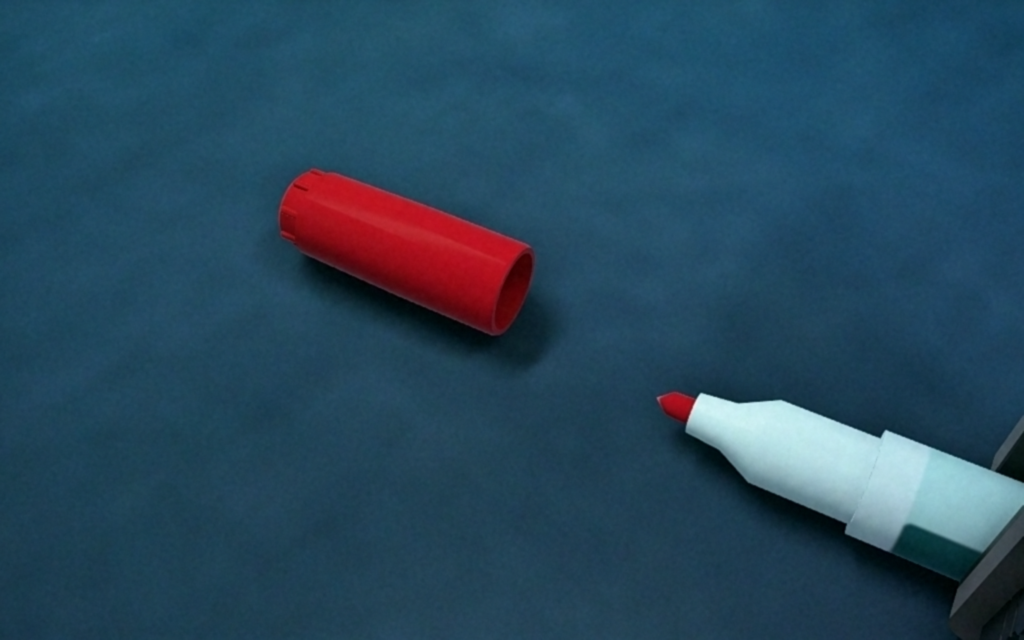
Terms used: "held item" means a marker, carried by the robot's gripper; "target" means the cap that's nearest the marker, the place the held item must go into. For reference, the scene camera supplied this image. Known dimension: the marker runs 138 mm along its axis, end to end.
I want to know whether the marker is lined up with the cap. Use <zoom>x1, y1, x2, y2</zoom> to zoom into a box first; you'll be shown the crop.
<zoom>440, 50, 900, 510</zoom>
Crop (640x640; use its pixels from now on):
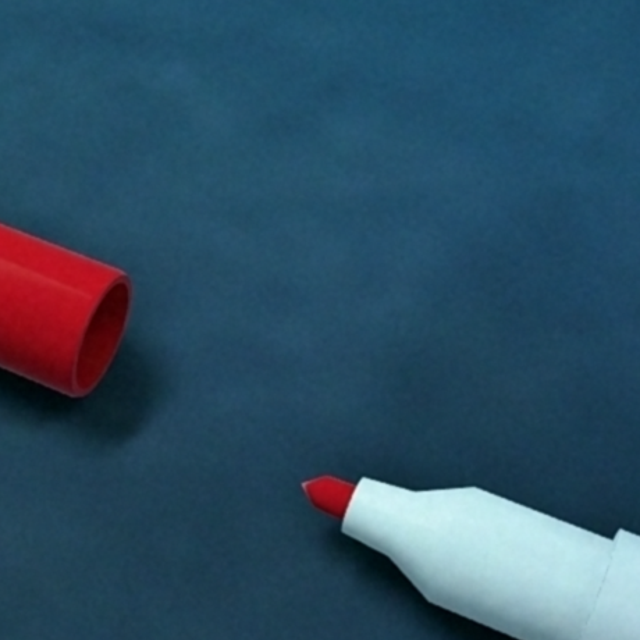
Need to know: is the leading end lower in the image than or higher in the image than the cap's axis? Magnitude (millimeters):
7.5 mm lower
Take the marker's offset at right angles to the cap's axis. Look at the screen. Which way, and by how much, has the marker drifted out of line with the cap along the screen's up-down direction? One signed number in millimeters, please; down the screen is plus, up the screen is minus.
+7.5 mm
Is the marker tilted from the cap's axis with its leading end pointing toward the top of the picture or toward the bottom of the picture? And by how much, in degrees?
1 degree down
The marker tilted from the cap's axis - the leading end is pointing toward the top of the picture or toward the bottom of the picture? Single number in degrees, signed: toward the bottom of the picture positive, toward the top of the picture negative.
1
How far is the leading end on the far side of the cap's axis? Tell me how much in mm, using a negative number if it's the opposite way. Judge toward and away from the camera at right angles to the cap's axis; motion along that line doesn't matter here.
-2.3
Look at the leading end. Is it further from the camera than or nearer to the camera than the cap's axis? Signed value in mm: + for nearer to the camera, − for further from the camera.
2.3
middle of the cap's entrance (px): [102, 336]
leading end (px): [301, 483]
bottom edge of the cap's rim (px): [81, 389]
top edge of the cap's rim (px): [124, 283]
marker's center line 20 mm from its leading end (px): [464, 549]
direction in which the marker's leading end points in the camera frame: [-0.88, -0.35, 0.31]
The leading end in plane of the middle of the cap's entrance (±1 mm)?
no
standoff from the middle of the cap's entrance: 30.2 mm
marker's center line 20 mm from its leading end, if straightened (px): [464, 551]
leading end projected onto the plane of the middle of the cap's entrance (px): [74, 389]
